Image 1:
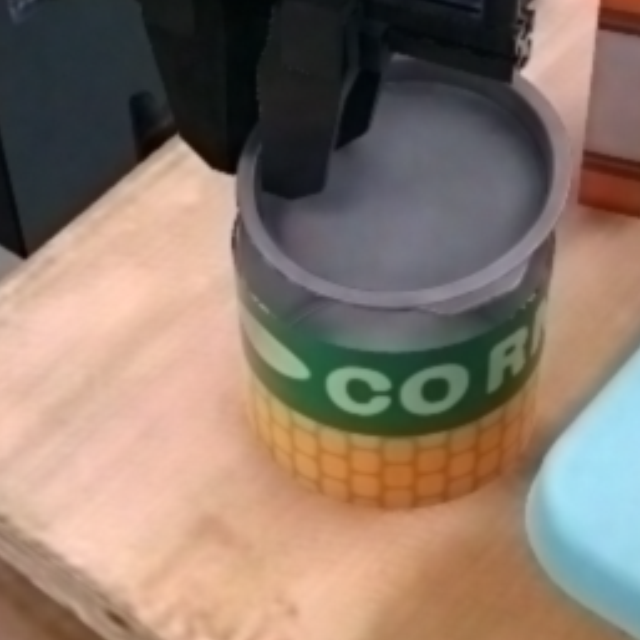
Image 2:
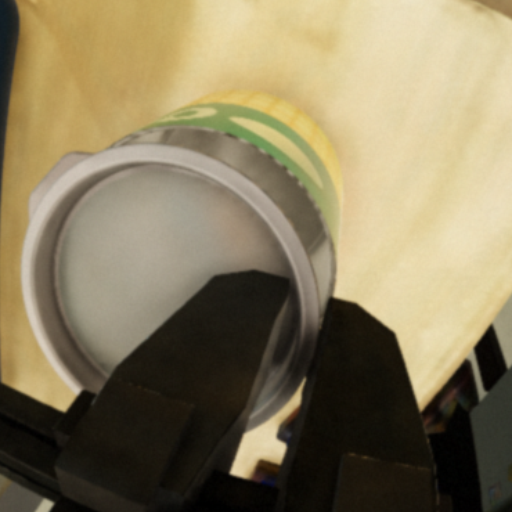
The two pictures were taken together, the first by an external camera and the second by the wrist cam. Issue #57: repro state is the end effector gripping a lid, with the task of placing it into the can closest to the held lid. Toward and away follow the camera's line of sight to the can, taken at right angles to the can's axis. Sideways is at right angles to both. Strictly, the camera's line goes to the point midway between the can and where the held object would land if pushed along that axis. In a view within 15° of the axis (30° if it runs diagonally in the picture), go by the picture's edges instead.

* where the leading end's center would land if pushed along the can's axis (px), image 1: (400, 236)
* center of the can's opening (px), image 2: (193, 263)
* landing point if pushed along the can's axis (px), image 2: (186, 269)
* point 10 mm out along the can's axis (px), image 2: (178, 285)
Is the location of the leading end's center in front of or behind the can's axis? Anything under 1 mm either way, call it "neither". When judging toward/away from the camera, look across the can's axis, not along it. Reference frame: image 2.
behind
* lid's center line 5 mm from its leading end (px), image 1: (399, 179)
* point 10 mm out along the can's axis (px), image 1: (390, 205)
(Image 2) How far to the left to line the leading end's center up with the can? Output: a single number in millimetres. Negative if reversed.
-0.5
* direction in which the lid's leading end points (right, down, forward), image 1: [0.24, 0.56, 0.79]
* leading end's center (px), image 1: (401, 194)
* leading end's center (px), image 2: (168, 296)
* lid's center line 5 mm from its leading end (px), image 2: (159, 305)
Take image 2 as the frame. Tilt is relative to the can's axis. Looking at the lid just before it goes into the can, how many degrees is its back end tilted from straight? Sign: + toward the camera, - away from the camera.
+10°
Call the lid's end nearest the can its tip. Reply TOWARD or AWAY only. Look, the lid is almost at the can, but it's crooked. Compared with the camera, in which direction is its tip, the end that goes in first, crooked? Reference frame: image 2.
AWAY
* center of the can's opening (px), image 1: (389, 240)
